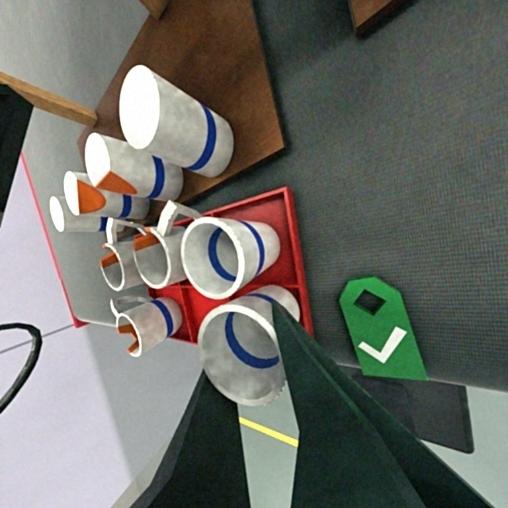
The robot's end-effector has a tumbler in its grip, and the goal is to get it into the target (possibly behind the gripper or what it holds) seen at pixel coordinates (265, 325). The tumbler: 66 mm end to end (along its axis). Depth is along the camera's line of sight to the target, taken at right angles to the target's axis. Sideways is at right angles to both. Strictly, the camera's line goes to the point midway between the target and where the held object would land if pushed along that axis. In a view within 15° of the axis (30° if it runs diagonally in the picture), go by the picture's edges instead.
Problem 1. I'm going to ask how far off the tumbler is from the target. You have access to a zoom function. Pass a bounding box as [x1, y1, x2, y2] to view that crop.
[150, 180, 380, 410]
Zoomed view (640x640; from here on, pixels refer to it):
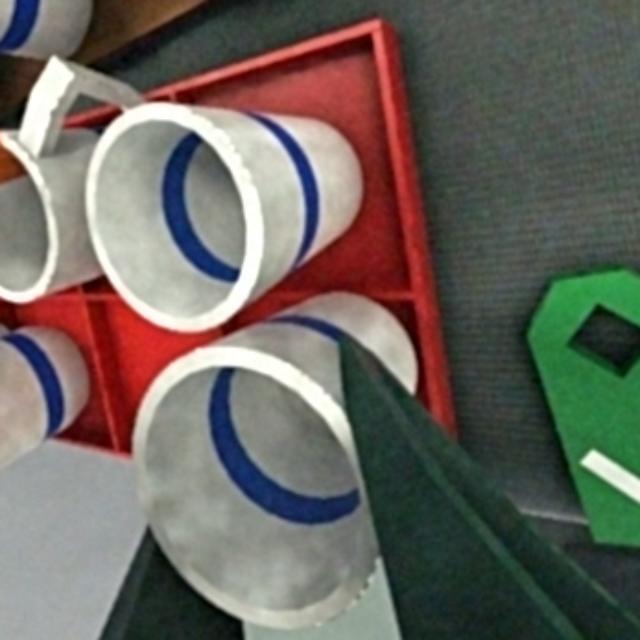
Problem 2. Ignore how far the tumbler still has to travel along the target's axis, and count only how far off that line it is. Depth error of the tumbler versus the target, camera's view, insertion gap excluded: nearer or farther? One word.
nearer
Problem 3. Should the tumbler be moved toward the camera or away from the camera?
away from the camera
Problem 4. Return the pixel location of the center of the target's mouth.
(321, 405)
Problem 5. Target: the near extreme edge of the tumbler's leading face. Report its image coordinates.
(387, 310)
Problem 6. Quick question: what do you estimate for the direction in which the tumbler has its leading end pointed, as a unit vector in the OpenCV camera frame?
[0.39, -0.04, 0.92]
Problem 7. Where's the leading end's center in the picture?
(344, 362)
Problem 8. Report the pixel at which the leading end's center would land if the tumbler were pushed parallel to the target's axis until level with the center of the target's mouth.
(351, 354)
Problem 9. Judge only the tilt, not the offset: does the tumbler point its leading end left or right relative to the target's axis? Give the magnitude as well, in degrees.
left, 1 degree
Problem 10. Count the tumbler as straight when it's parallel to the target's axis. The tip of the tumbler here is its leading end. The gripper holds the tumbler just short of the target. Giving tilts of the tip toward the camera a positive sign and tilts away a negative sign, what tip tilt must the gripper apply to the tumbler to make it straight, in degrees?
+10°
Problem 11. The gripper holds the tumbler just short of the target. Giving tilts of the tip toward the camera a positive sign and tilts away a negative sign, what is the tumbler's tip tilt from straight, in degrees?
-10°
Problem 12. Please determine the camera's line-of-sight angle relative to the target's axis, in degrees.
41 degrees
